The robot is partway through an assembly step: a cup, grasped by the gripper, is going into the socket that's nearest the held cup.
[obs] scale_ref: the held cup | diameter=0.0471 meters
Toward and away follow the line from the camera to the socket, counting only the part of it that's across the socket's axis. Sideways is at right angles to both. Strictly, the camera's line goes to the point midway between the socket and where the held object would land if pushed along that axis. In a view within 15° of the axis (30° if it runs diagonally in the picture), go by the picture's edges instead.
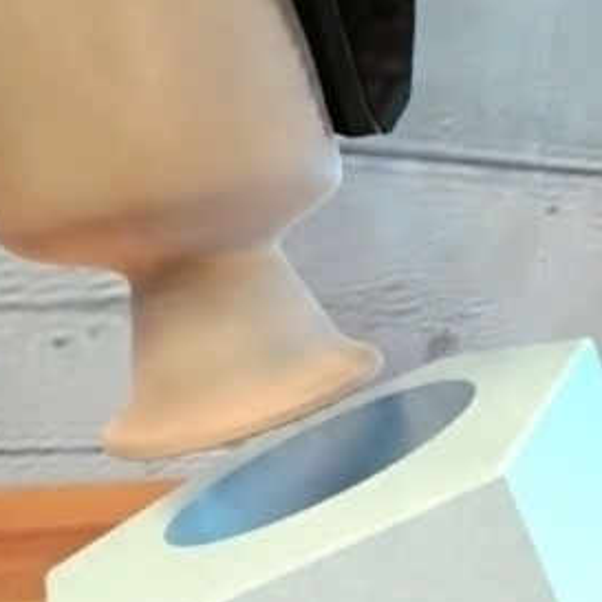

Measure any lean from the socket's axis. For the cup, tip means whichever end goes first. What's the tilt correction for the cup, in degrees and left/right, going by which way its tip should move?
7° right
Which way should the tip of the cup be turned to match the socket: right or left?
Right
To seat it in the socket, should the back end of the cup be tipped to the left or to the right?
left
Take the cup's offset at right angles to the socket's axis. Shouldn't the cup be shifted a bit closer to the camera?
Yes
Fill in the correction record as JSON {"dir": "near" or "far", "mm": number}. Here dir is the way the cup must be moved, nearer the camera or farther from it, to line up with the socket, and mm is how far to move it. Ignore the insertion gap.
{"dir": "near", "mm": 9.4}
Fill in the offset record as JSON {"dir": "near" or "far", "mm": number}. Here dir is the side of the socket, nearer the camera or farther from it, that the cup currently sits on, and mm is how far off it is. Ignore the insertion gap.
{"dir": "far", "mm": 9.4}
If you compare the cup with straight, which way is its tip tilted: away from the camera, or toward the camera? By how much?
Away from the camera, 7 degrees
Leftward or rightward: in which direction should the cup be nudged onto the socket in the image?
Rightward
